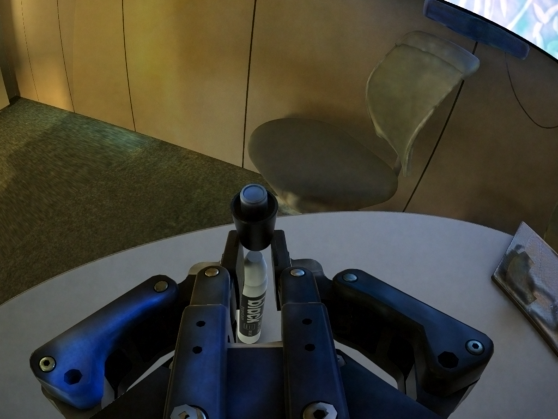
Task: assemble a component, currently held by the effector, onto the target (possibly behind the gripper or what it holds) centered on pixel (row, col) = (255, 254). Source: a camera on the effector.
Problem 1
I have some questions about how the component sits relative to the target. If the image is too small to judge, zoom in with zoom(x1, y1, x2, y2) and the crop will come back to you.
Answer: zoom(180, 190, 300, 310)
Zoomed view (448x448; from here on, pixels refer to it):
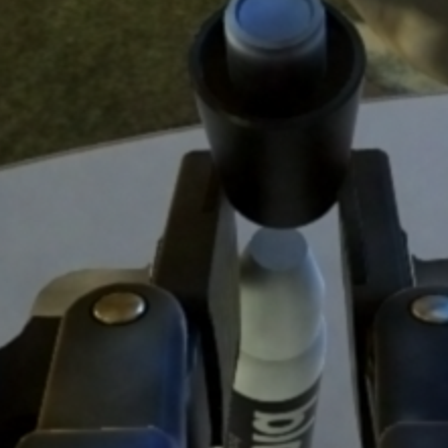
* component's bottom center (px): [283, 177]
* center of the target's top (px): [278, 246]
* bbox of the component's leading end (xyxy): [221, 126, 346, 232]
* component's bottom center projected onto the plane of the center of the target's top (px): [276, 258]
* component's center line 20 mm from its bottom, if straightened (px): [294, 59]
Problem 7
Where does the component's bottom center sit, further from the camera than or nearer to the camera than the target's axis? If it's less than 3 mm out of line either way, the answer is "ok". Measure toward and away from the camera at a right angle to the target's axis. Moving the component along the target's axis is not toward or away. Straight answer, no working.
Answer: ok
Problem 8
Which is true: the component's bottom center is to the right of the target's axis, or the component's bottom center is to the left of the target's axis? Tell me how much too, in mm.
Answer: 0 mm
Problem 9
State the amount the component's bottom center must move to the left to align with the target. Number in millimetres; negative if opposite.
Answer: 0
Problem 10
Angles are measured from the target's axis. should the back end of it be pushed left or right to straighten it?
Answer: right
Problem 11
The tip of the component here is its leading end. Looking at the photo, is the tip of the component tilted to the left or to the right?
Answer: To the right.
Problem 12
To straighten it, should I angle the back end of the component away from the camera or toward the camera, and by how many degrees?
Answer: Away from the camera, 8 degrees
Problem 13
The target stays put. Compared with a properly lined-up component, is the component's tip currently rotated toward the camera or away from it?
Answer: The tip is rotated 8° away from the camera.
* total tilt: 9 degrees
